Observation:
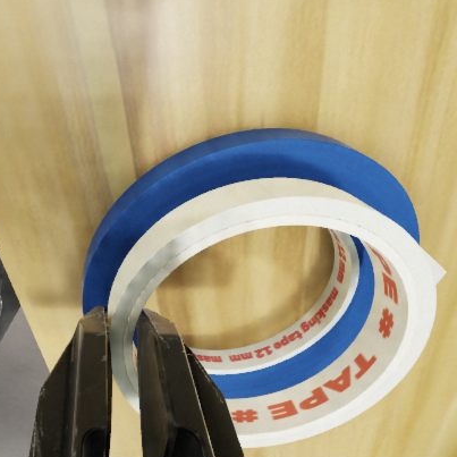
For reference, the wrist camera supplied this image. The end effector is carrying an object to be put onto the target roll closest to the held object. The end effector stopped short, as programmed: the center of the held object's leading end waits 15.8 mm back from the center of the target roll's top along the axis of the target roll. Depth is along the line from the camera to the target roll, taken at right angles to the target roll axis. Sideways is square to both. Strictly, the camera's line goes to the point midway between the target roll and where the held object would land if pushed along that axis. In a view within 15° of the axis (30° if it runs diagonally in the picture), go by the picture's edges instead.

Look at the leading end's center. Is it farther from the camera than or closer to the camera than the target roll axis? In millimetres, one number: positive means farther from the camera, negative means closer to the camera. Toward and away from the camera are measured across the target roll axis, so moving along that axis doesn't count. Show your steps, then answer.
Leading end at (252,312), target roll at (244,302)
Gap along the axis ≈ 15.8 mm
Pushed straight on, it lands at (236,282)
Its miss has a component of 21.0 px closer to the camera
Scale that way ≈ 2.07 px/mm
Offset = 21.0 / 2.07 = 10.1 mm
=> -10.1

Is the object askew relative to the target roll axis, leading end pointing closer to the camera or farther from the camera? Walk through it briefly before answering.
Leading end at (252,312)
10 mm back along its center line: (263,332)
If it were straight, that would be at (264,335)
The difference has a component of 2.4 px closer to the camera
At about 2.3 px/mm, that's 2.4 / 2.3 = 1.0 mm
Its rear end leans asin(1.0 / 10) = 6° that way, so its leading end points farther from the camera
=> Farther
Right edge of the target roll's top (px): (420,223)
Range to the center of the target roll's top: 15.6 cm
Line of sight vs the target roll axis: 45°
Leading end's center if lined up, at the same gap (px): (260,332)
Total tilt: 6°
